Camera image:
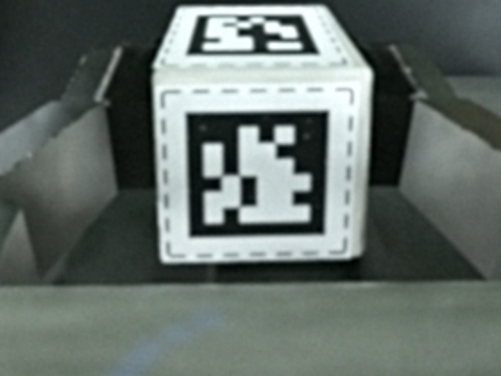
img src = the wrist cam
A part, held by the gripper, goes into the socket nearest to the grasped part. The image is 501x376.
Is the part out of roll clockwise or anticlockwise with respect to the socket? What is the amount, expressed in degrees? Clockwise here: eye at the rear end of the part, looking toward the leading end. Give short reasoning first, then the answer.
Across its leading end, its midline runs from x=171, y=193 to x=339, y=190
Matched to the socket, that would run from x=172, y=192 to x=340, y=191
So it's rolled about 1° anticlockwise
=> 1° anticlockwise
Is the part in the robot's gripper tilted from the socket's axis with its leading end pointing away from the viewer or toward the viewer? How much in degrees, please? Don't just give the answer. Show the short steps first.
If it were straight, the part would be seen about 57° from end-on
It's seen about 52° from end-on
Its rear end leans 57 - 52 = 5° toward the viewer, so its leading end points away from the viewer
=> 5° away
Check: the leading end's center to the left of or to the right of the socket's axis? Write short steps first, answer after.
Leading end at x=256, y=191, socket at x=296, y=249
Gap along the axis ≈ 10.8 mm
Pushed straight in, it lands at x=256, y=248
Its miss has a component of 40.4 px to the left
Scale that way ≈ 5.61 px/mm
Offset = 40.4 / 5.61 = 7.2 mm
=> left
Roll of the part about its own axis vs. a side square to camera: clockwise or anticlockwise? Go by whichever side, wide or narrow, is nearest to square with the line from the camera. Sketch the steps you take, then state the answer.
Across its leading end, its midline runs from x=171, y=193 to x=339, y=190
Square to the camera, that would run from x=172, y=189 to x=340, y=193
So it's rolled about 3° anticlockwise
=> anticlockwise
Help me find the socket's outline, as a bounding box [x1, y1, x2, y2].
[201, 193, 420, 333]
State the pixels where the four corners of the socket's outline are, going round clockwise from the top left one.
x=213, y=195, x=360, y=193, x=420, y=330, x=201, y=333
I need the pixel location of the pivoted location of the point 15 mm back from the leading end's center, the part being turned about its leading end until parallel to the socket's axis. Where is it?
x=255, y=109
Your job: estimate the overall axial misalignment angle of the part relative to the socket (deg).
6
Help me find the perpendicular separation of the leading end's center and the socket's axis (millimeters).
7.2
